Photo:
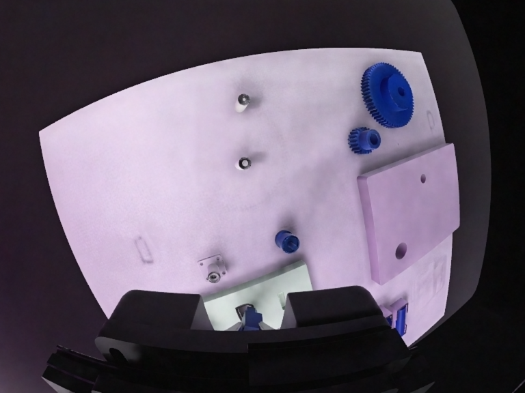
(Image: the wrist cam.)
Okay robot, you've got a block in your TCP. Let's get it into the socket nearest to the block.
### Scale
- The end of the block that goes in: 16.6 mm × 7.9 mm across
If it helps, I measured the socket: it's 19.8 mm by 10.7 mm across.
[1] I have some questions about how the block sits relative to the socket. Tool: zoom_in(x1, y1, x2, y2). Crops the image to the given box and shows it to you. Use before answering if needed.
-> zoom_in(200, 270, 300, 370)
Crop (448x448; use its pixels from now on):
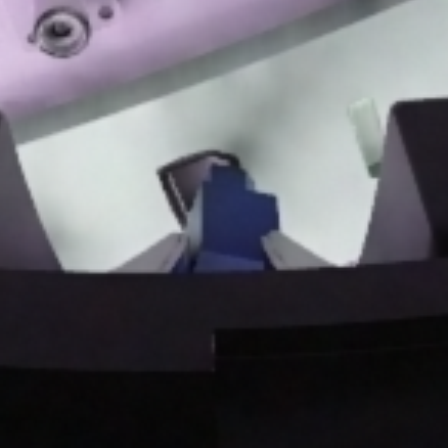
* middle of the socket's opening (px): (213, 204)
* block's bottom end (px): (221, 206)
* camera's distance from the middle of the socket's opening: 18.6 cm
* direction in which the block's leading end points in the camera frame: [-0.06, -0.13, 0.99]
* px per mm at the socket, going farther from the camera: 4.5
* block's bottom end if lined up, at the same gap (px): (219, 221)
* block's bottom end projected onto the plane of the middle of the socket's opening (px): (215, 189)
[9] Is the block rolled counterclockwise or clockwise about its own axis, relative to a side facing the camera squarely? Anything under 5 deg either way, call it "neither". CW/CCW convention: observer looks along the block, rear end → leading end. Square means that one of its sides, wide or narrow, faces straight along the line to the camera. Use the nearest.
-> clockwise
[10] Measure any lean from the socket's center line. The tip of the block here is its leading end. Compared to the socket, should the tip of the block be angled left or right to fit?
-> Left.
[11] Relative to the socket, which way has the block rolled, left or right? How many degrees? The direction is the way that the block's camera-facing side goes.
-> right, 33 deg
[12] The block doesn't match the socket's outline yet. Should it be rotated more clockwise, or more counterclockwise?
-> It should be rotated more counterclockwise.
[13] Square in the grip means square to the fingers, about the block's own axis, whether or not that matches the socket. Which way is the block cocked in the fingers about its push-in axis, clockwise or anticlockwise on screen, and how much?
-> clockwise, 17°
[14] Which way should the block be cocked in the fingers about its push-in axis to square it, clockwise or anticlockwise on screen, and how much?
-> anticlockwise, 17°
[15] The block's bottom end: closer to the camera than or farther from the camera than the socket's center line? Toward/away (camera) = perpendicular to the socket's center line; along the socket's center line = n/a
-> closer
